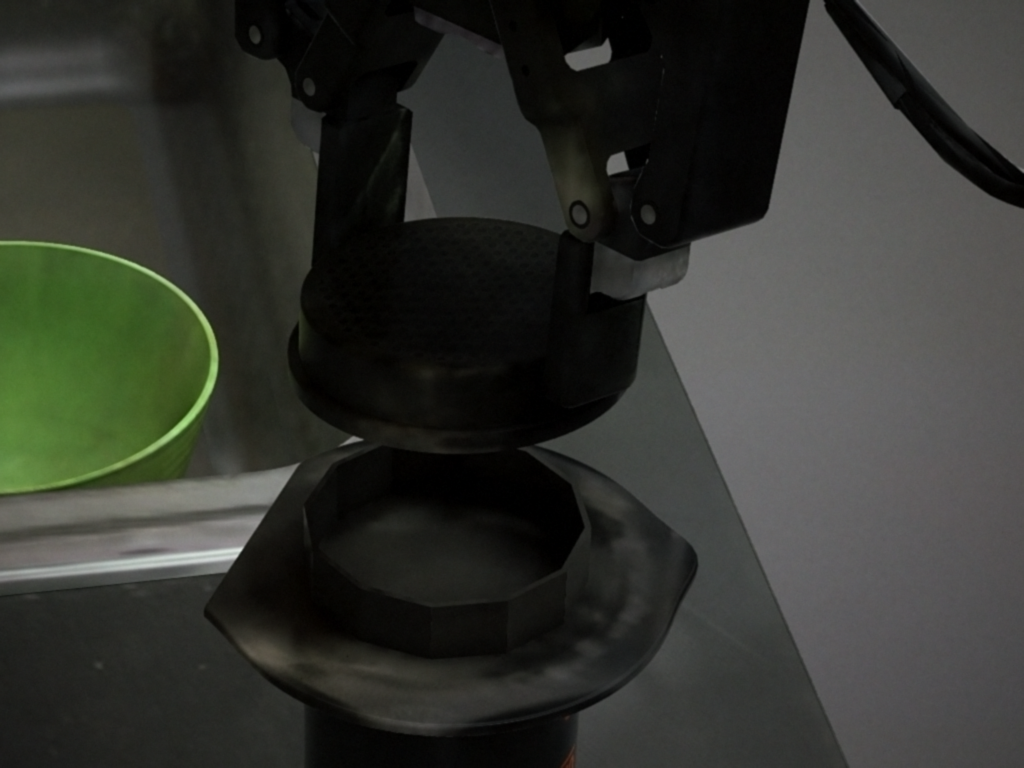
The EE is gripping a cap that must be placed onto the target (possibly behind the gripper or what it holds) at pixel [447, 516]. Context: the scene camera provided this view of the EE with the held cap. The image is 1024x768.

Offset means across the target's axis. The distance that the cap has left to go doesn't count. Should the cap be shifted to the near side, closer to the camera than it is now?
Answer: Yes
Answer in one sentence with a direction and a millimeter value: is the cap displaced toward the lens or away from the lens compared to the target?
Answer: It is displaced 3.3 mm away from the lens.
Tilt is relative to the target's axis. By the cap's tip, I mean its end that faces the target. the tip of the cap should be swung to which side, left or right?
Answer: left
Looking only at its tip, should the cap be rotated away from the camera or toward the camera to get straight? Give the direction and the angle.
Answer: Away from the camera, 4°
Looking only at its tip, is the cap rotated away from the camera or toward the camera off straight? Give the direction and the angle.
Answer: Toward the camera, 4°
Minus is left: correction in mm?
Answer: -2.1 mm
